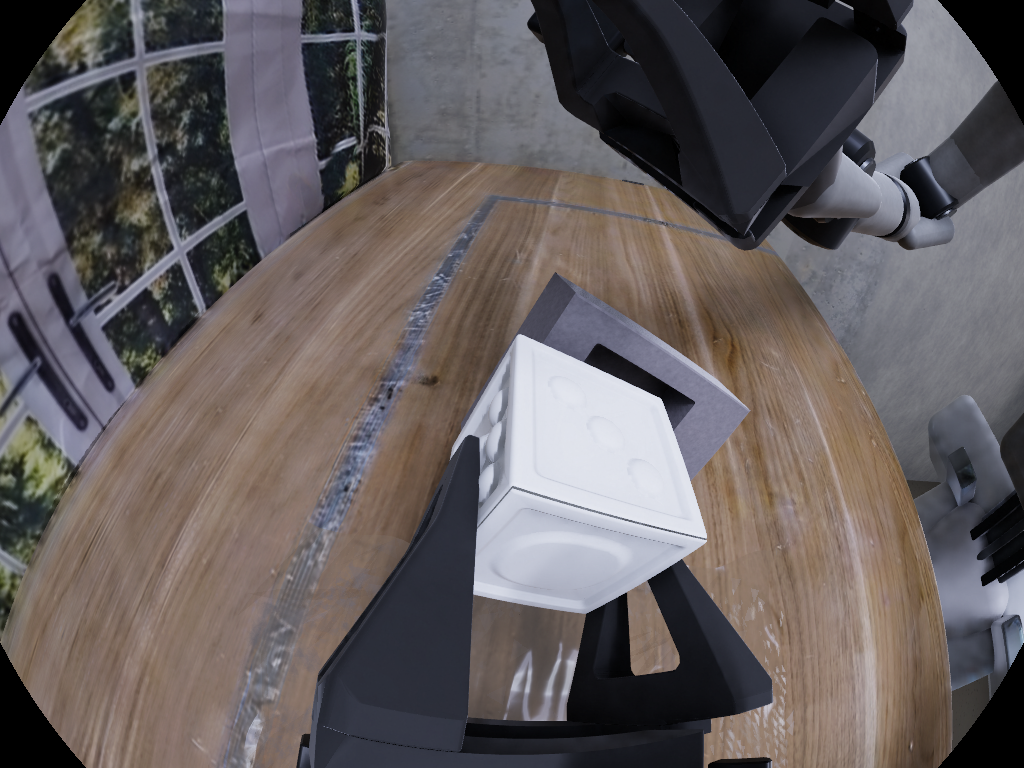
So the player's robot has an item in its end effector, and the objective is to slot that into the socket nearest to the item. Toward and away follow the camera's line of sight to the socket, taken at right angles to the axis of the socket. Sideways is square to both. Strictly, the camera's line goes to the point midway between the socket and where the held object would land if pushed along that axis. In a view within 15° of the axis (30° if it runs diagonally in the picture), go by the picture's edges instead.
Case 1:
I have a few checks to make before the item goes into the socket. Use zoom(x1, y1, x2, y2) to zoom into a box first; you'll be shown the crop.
zoom(230, 160, 740, 670)
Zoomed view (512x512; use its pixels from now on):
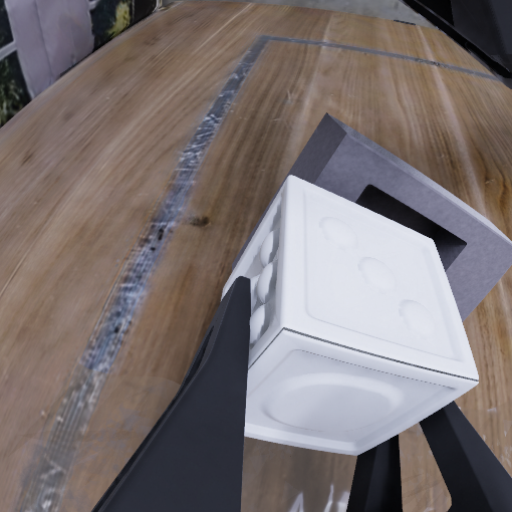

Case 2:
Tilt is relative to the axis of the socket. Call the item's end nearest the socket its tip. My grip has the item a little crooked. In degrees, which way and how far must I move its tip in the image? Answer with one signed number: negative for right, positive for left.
12°

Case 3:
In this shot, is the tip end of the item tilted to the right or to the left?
It's tilted to the right.

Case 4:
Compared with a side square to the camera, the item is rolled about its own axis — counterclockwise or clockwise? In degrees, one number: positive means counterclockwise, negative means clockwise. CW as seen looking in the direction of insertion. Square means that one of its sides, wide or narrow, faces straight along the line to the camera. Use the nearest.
-33

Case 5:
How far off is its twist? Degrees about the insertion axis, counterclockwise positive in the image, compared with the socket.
+5

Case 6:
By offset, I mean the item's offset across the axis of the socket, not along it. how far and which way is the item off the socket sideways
17.3 mm left

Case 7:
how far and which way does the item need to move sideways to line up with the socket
17.3 mm right

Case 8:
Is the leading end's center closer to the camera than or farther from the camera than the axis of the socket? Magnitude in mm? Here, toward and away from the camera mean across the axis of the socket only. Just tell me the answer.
Closer, 21.7 mm

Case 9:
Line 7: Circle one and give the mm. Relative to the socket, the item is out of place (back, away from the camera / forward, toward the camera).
Forward, toward the camera, 21.7 mm

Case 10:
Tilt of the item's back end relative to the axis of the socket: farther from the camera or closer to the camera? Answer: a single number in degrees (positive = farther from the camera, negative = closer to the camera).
5

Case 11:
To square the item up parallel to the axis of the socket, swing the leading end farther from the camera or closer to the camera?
Farther

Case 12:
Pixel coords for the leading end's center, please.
(324,265)

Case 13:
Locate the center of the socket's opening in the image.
(381,271)

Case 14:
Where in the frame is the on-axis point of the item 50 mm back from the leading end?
(331,402)

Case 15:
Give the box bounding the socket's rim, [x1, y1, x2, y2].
[285, 182, 468, 337]

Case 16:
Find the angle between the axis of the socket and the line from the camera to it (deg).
41°

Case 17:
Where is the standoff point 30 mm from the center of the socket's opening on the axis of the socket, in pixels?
(410,324)

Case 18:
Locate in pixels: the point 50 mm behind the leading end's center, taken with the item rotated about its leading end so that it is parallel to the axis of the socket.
(367,382)

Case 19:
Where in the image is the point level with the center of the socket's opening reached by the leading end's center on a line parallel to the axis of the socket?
(318,250)
